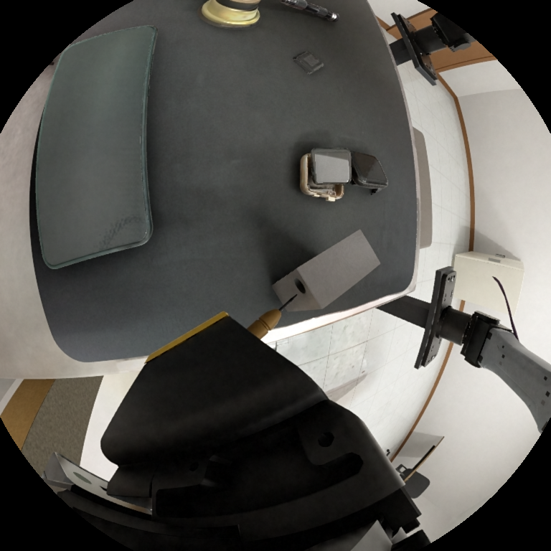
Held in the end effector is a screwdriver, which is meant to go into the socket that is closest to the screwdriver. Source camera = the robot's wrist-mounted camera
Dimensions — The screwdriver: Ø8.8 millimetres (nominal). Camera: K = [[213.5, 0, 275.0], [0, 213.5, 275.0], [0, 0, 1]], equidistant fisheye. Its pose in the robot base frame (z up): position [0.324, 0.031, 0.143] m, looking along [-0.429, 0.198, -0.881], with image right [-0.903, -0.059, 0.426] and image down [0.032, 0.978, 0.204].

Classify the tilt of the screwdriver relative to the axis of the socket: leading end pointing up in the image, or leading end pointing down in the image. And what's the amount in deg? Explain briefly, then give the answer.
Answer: Leading end at [297, 294]
20 mm back along its center line: [269, 319]
If it were straight, that would be at [265, 314]
The difference has a component of 6.1 px down in the image
At about 1.98 px/mm, that's 6.1 / 1.98 = 3.1 mm
Its back end leans asin(3.1 / 20) = 9° that way, so its leading end points up in the image
Answer: 9° up

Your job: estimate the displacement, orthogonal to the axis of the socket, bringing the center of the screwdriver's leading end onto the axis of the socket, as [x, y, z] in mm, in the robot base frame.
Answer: [1.8, -3.2, 0.3]

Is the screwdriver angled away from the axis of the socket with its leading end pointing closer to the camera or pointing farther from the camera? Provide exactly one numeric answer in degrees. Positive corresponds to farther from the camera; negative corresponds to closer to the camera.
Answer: 5

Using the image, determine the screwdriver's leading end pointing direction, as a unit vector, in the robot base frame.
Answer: [-0.82, -0.55, -0.15]

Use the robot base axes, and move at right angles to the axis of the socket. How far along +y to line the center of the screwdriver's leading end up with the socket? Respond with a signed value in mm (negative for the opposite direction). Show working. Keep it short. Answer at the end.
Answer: Move down in the image ≈ -3.0 mm, along [-0.41, 0.76, 0.50]
Move farther from the camera ≈ -2.1 mm, along [-0.24, 0.44, -0.86]
y: -3.0 × 0.76 + -2.1 × 0.44 = -3.2 mm
Answer: -3.2

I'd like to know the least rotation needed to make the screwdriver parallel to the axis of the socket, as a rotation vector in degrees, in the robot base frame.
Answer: [-4, 8, -5]

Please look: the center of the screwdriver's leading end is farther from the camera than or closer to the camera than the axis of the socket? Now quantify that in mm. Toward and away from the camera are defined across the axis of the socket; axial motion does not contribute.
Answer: 2.1 mm farther

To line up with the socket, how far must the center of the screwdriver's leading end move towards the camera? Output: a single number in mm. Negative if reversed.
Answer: 2.1

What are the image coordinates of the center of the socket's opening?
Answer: [299, 285]

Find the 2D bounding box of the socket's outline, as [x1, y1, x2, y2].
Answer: [294, 277, 305, 293]

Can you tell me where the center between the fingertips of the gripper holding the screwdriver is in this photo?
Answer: [228, 351]

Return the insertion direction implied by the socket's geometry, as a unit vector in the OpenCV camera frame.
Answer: [0.82, -0.49, 0.28]

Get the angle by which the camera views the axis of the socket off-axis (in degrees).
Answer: 70

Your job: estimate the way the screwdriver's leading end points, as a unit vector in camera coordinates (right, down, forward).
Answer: [0.71, -0.59, 0.38]

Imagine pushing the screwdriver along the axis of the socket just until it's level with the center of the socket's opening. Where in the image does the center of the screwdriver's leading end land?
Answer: [301, 291]

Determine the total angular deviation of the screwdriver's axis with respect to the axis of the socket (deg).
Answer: 10
